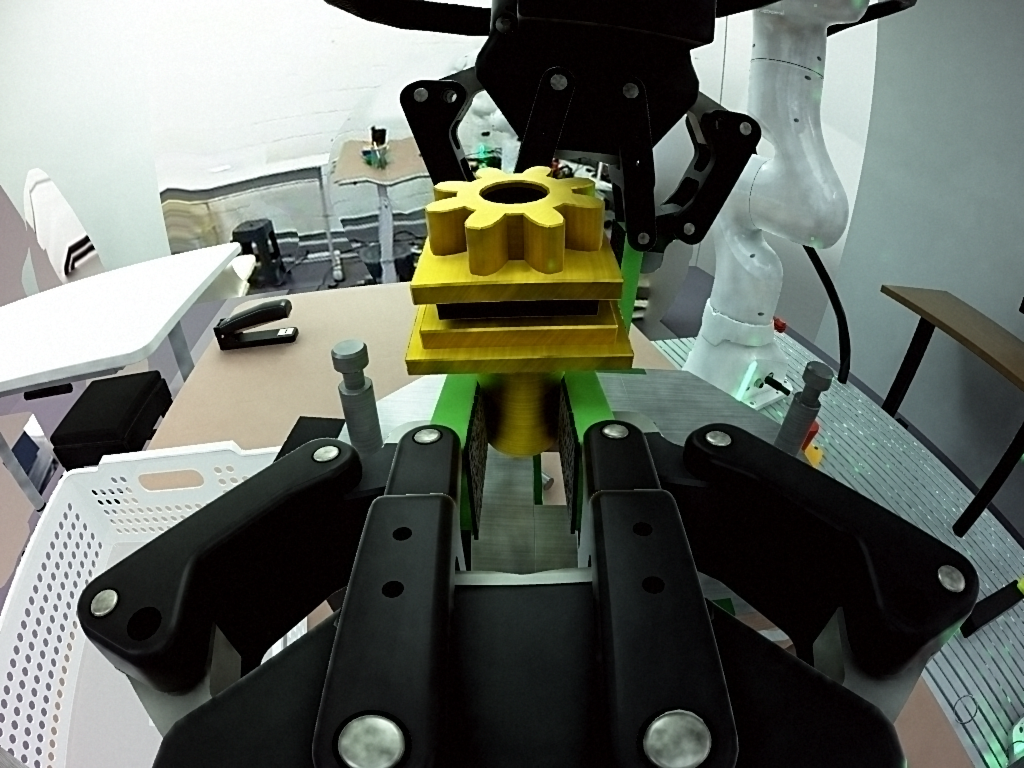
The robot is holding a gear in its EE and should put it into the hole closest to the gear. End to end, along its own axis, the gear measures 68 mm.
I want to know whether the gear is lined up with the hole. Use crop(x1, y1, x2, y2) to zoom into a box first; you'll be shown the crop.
crop(320, 190, 790, 660)
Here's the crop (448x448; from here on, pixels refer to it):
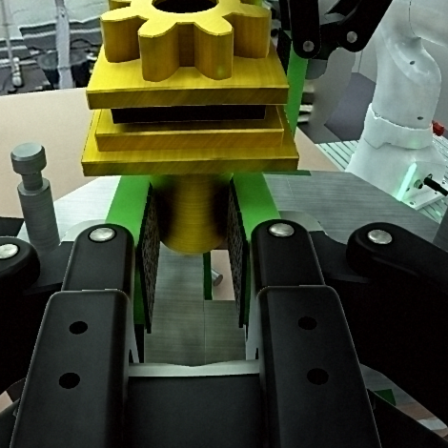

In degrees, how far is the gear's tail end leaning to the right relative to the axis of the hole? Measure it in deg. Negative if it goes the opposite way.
-2

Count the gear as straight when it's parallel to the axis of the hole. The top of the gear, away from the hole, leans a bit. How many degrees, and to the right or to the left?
2° to the left

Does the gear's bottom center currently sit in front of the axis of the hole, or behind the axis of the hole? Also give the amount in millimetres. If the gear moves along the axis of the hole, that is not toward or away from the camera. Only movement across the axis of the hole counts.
In front, 4.2 mm

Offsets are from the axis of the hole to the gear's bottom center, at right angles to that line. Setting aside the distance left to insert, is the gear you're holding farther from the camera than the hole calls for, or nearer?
Nearer

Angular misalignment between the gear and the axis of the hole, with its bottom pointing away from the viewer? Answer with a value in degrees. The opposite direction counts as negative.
12

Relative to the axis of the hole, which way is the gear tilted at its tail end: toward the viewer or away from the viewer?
Toward
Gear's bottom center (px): (192, 225)
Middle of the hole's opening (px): (259, 257)
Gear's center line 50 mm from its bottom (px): (187, 78)
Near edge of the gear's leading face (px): (186, 255)
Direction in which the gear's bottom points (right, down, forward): [0.04, 0.70, 0.71]
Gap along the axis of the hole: 13.3 mm
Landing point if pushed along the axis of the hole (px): (190, 257)
